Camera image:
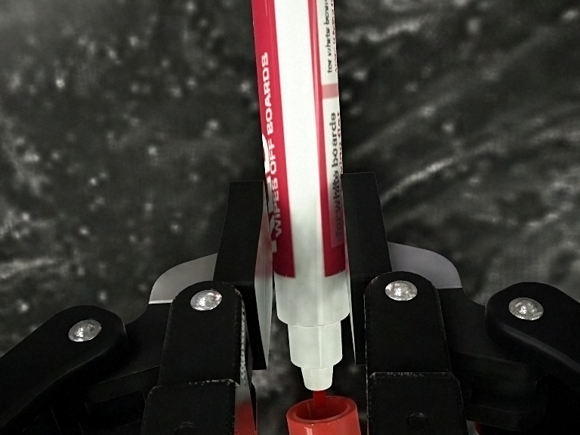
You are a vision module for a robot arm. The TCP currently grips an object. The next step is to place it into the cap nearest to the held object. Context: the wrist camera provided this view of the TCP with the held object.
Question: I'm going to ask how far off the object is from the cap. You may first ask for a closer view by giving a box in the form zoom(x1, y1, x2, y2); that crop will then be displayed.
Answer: zoom(190, 245, 380, 435)
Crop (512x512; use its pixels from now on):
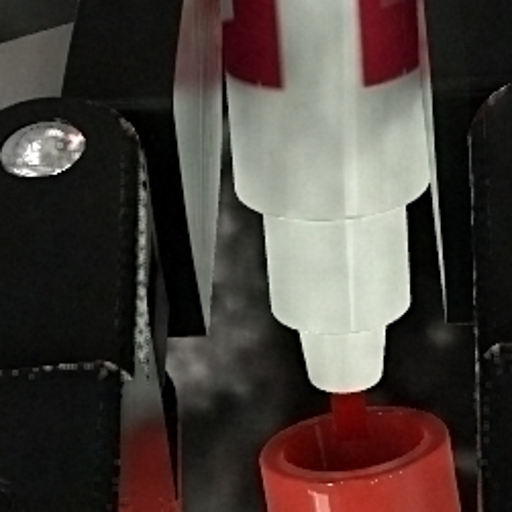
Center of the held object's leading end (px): (350, 433)
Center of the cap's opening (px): (353, 441)
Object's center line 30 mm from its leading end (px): (328, 112)
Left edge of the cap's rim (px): (282, 453)
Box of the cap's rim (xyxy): [282, 413, 424, 471]
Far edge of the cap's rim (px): (349, 416)
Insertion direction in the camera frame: [0.16, 0.98, 0.10]
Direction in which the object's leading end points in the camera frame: [0.07, 0.97, 0.22]
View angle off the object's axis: 61.6°
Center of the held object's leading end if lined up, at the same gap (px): (350, 426)
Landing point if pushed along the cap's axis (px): (352, 448)
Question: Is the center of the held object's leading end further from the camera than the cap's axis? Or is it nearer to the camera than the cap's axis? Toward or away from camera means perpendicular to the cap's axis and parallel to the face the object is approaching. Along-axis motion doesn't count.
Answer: Nearer
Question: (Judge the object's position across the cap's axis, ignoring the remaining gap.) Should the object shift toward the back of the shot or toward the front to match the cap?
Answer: Toward the back
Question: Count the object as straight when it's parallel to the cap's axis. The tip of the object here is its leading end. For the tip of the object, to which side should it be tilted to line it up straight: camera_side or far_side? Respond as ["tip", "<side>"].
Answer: ["tip", "camera_side"]
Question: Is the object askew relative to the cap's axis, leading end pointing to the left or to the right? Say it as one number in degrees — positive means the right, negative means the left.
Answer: -4.8
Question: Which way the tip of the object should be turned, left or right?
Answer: It should be turned to the right.
